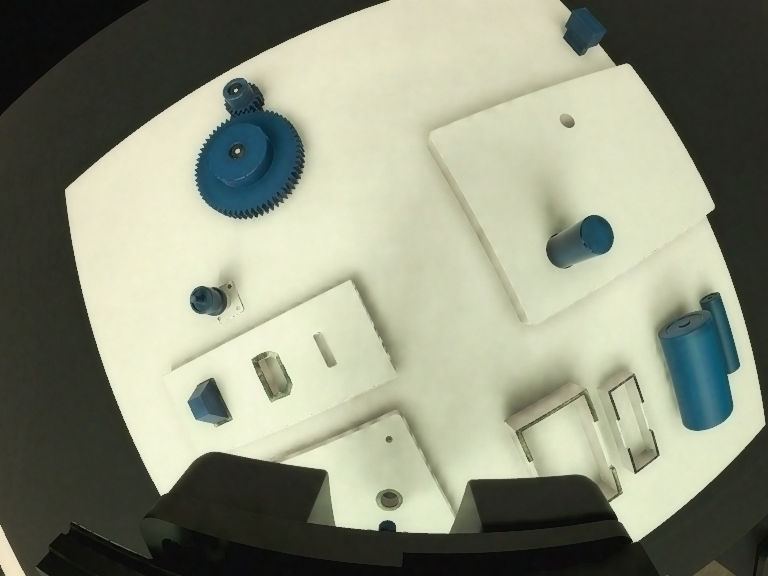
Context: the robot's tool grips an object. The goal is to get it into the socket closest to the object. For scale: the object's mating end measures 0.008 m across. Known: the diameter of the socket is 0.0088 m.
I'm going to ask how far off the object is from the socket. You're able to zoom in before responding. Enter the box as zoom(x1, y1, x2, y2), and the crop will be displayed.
zoom(330, 460, 430, 560)
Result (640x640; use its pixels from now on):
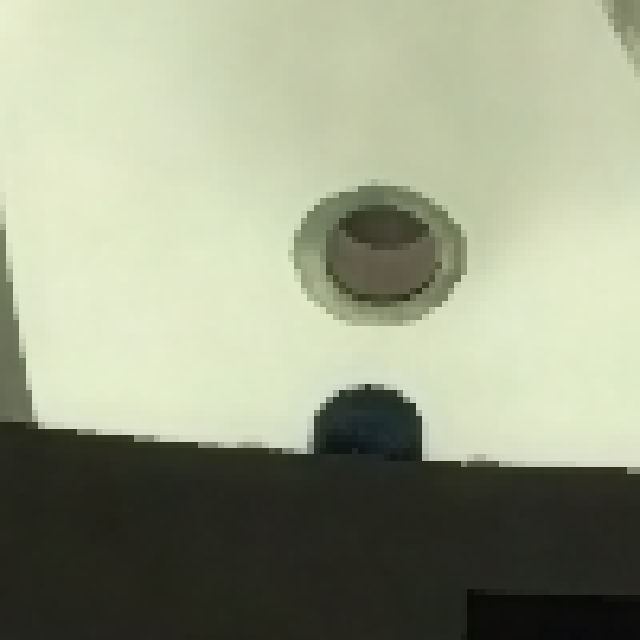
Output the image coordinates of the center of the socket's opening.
(381, 255)
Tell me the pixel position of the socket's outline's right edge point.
(440, 259)
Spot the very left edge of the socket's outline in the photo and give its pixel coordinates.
(322, 251)
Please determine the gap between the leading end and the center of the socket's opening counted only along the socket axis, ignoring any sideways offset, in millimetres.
14.3 mm
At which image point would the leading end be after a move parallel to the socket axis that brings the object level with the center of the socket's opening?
(375, 338)
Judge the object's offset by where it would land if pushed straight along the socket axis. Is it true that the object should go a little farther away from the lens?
No
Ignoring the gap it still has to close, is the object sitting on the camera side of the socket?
No
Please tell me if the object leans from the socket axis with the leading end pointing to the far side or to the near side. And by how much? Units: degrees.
Hard to tell from this view: probably between 8° to the near side and 25° to the far side. I'd look again from closer, or from another side.
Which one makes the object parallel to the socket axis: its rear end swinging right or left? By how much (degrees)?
Unclear from this view: somewhere between 4° left and 28° right. A closer look or another angle would help.
